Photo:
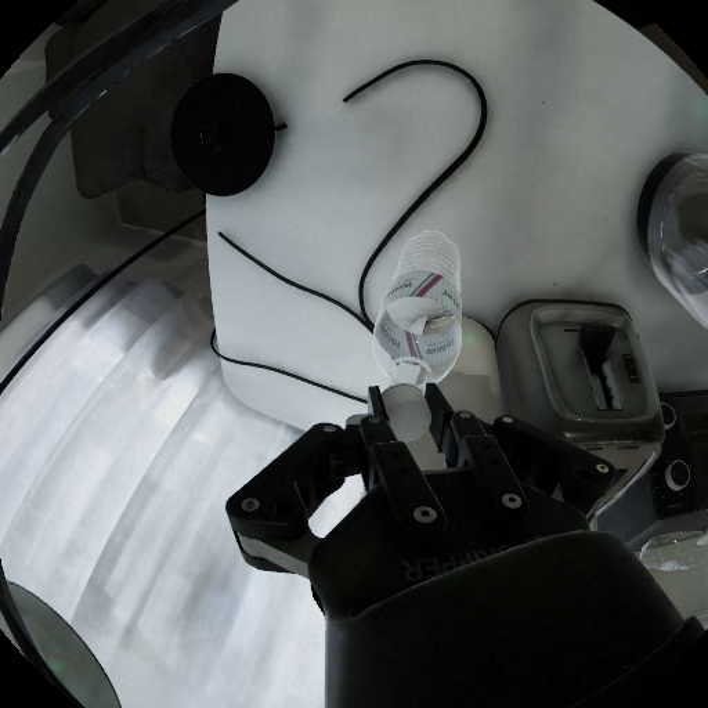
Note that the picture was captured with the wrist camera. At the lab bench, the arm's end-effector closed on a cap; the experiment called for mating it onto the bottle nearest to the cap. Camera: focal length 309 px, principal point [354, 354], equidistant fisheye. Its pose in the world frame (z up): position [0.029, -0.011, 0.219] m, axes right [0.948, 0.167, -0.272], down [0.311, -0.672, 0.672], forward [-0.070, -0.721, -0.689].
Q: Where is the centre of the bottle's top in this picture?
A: [405, 394]
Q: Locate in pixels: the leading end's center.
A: [400, 404]
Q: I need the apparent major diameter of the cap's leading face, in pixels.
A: 49 px
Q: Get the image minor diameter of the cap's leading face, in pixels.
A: 40 px
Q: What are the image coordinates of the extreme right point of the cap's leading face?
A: [424, 405]
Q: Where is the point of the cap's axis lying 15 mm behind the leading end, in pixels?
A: [405, 419]
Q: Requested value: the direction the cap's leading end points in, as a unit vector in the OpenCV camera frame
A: [-0.04, -0.40, 0.91]
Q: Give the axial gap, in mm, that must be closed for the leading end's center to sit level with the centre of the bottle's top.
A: 9.5 mm
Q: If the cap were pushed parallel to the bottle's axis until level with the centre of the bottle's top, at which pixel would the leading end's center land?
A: [403, 391]
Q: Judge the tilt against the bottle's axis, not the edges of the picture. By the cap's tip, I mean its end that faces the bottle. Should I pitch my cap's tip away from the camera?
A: No.
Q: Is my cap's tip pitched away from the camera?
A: Yes.
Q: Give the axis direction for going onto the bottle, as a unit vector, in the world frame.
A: [0.00, 0.00, -1.00]
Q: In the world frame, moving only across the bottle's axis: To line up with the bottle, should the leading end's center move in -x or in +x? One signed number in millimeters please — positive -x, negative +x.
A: -1.6
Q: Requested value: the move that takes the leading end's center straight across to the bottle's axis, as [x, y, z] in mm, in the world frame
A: [1.6, -2.5, 0.0]
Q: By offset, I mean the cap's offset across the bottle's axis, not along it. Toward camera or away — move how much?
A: 2.8 mm away from the camera.
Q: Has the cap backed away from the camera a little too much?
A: No
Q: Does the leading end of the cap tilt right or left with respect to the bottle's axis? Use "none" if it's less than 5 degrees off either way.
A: Left
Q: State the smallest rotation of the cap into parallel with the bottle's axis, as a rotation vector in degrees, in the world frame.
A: [24, -14, 0]
